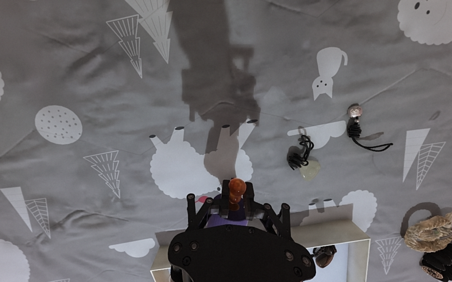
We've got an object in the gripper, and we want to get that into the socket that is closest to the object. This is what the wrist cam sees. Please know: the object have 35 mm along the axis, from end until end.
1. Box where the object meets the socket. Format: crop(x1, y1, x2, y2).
crop(190, 150, 290, 250)
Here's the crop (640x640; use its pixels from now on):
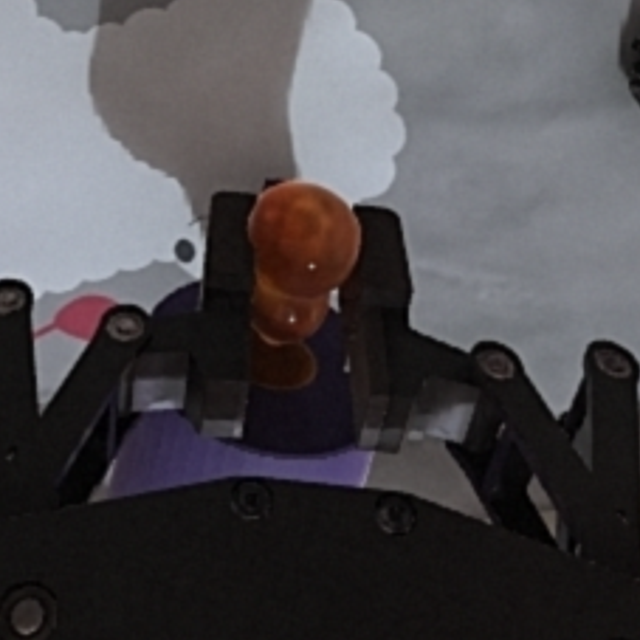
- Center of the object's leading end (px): [273, 336]
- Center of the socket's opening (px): [266, 354]
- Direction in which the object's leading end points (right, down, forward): [-0.14, 0.82, 0.55]
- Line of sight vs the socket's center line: 53 degrees
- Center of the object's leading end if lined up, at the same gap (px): [269, 345]
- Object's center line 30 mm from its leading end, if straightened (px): [313, 185]
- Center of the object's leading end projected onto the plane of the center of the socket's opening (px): [271, 345]
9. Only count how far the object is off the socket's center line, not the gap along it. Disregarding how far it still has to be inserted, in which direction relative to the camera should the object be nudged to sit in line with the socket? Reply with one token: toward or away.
toward
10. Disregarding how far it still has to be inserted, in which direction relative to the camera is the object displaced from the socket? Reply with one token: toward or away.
away
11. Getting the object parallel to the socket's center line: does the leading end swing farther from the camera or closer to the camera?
Closer
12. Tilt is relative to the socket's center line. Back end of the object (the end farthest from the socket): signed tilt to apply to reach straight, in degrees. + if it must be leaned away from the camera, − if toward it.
20°
